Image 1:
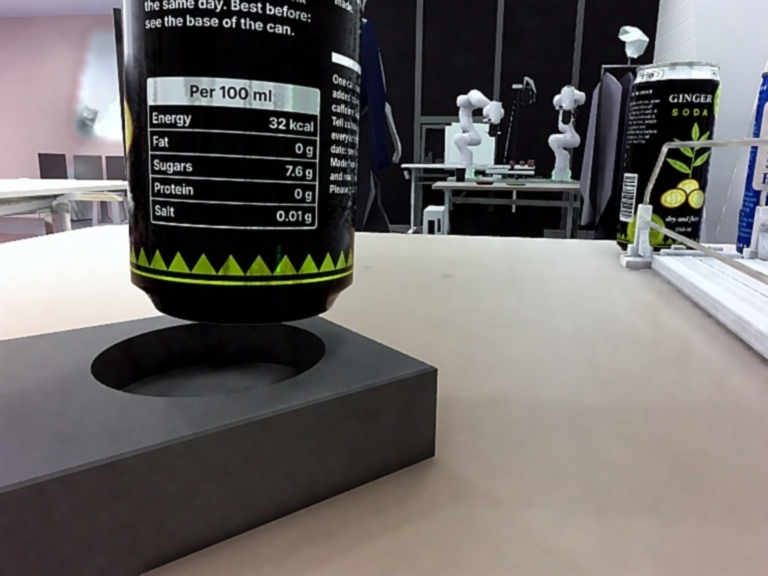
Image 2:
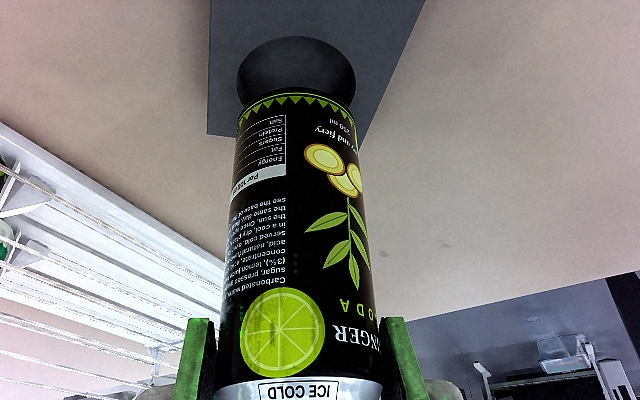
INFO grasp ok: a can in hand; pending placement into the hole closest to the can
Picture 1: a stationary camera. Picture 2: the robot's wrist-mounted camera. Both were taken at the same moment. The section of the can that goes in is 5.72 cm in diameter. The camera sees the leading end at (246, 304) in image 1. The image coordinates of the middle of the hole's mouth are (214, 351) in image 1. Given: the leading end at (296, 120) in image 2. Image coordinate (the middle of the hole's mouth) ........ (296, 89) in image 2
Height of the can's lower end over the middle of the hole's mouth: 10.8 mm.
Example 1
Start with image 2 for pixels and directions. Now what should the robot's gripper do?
Swing the can's tail end 3° closer to the camera, pivoting on its leading end. Shift the can 10 mm closer to the camera. Then push it straight in.
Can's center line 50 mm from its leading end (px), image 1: (246, 113)
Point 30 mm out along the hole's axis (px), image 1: (207, 238)
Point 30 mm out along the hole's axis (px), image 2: (296, 133)
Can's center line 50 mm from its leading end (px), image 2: (297, 206)
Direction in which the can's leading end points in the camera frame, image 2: [-0.04, -0.84, 0.54]
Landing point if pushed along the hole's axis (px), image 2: (296, 105)
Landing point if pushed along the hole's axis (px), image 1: (248, 342)
